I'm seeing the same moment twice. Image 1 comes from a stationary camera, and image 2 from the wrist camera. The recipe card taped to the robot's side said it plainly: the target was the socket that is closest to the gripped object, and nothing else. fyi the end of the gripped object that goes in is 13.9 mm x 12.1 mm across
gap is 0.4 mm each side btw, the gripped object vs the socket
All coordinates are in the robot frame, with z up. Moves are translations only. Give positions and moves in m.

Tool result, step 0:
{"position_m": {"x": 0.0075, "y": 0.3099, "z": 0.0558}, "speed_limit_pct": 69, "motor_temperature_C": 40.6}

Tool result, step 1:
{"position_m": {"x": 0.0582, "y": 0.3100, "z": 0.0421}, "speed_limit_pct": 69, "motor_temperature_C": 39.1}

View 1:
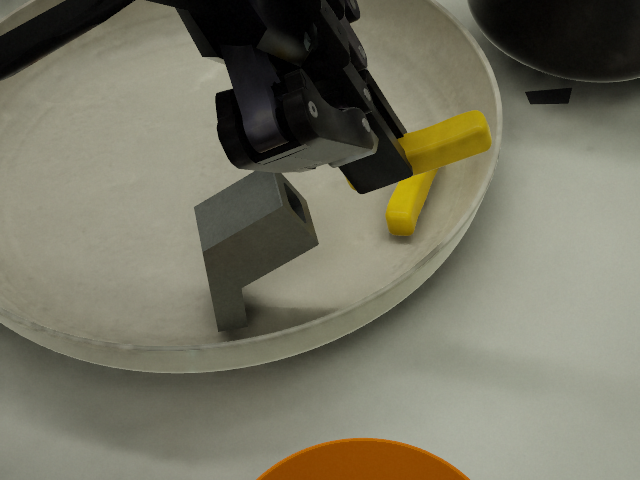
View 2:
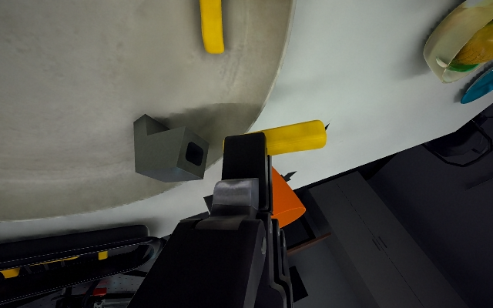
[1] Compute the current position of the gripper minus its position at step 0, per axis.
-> {"x": 0.0507, "y": 0.0001, "z": -0.0137}

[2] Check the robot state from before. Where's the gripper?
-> {"x": 0.0582, "y": 0.3100, "z": 0.0421}

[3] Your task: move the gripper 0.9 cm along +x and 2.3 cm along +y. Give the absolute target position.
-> {"x": 0.0672, "y": 0.3330, "z": 0.0421}
